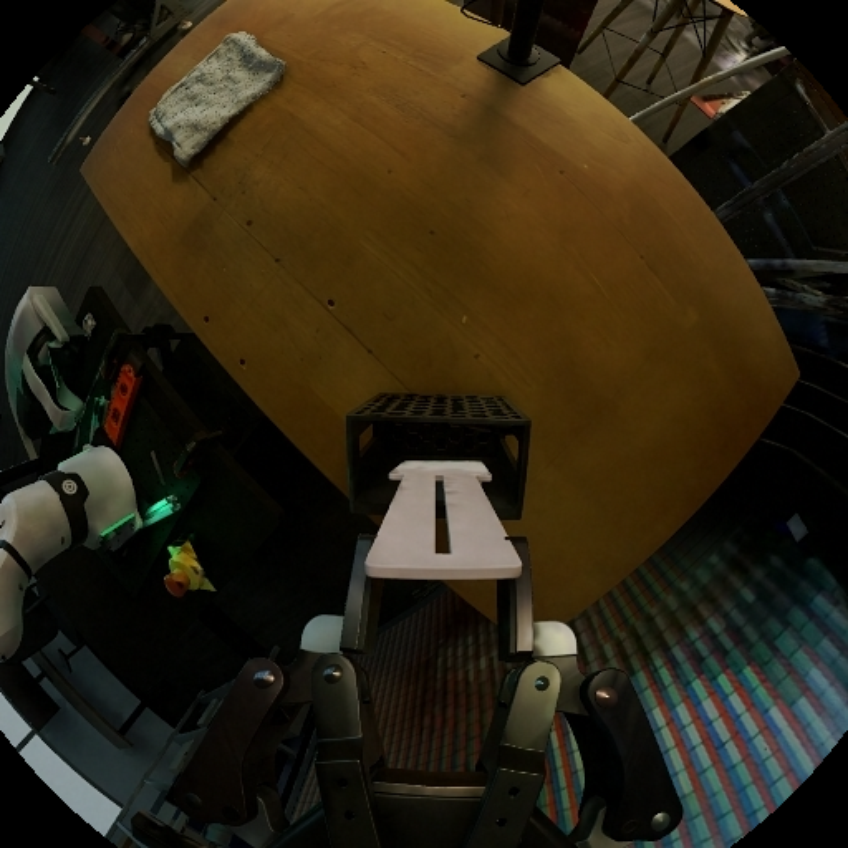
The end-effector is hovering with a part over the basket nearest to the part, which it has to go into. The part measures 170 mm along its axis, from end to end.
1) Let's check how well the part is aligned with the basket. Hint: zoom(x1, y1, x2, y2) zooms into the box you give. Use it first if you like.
zoom(200, 360, 620, 780)
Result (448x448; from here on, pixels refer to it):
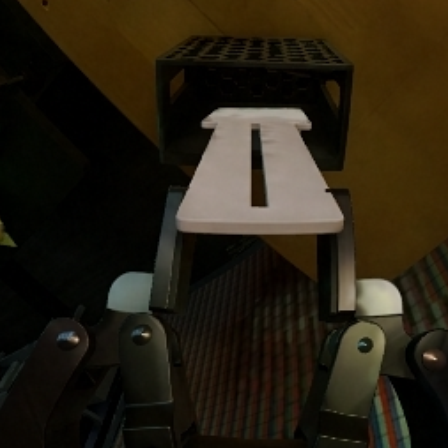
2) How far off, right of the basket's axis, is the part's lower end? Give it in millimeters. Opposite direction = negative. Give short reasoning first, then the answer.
Leading end at (259, 128), basket at (252, 113)
Gap along the axis ≈ 4.4 mm
Pushed straight in, it lands at (259, 126)
Its miss has a component of 8.7 px right
Scale that way ≈ 1.48 px/mm
Offset = 8.7 / 1.48 = 5.9 mm
=> 5.9
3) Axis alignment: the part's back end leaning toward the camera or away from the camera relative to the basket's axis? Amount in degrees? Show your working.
If it were straight, the part would be seen about 21° from end-on
It's seen about 11° from end-on
Its back end leans 21 - 11 = 10° toward the camera, so its leading end points away from the camera
=> 10° toward
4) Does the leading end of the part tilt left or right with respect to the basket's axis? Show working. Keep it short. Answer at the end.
Leading end at (259, 128)
50 mm back along its center line: (261, 146)
If it were straight, that would be at (257, 160)
The difference has a component of 3.0 px right
At about 1.84 px/mm, that's 3.0 / 1.84 = 1.6 mm
Its back end leans asin(1.6 / 50) = 2° that way, so its leading end points left
=> left
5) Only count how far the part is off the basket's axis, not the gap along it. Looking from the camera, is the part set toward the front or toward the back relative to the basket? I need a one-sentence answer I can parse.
It is set toward the back.
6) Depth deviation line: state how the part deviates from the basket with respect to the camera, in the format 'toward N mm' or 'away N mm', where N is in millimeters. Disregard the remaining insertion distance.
away 8.9 mm
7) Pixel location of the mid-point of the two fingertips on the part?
(258, 198)
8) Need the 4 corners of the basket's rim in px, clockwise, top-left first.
(161, 64), (347, 69), (338, 158), (164, 151)
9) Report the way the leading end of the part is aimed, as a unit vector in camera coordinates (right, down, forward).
[0.03, -0.04, 1.00]
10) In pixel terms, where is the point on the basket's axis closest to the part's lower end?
(252, 115)
